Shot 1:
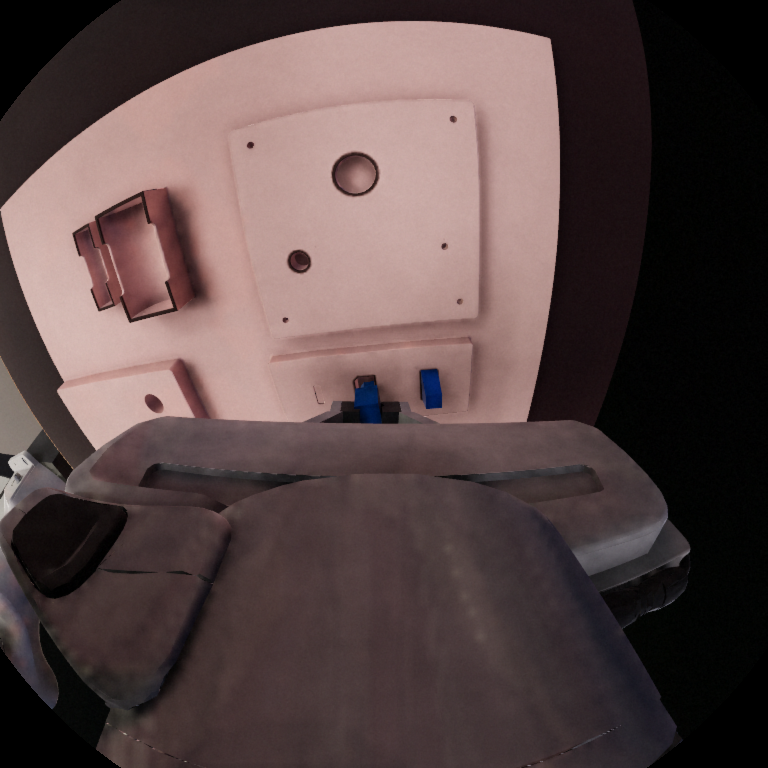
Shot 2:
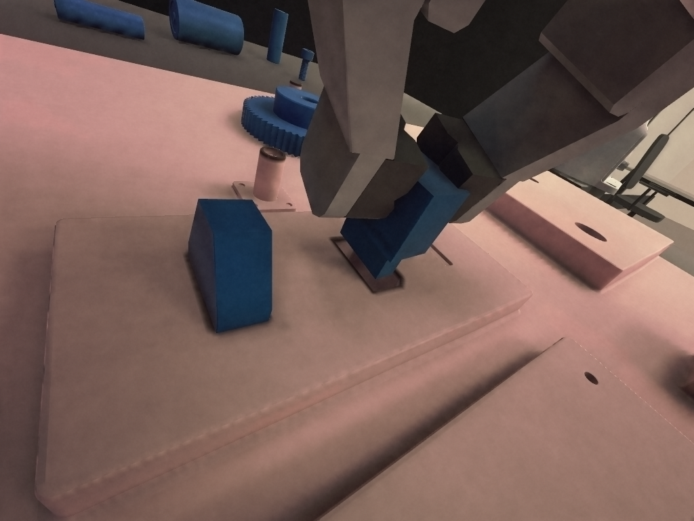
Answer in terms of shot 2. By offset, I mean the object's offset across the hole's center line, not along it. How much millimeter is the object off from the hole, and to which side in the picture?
1 mm to the left
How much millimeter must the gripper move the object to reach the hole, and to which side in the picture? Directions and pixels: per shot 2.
1 mm to the right
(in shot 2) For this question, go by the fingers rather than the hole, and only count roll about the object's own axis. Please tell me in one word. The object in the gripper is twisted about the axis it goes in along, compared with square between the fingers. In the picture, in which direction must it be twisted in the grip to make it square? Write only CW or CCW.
CW
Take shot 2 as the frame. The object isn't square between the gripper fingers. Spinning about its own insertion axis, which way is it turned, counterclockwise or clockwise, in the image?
counterclockwise
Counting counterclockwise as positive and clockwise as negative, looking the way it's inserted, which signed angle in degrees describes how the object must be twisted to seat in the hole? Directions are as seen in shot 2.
-3°
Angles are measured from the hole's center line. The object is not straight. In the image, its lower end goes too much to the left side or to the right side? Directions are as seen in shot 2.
left
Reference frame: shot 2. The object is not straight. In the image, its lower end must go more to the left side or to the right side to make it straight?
right
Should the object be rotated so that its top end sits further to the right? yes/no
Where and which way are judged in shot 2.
no
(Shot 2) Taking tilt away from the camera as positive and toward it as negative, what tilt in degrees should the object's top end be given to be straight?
+5°
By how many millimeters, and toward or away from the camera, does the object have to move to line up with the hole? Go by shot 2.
2 mm away from the camera.
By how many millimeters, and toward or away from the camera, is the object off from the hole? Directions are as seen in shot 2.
2 mm toward the camera.
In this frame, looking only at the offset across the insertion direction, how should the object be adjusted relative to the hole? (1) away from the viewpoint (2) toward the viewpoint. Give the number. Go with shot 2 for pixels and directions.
1
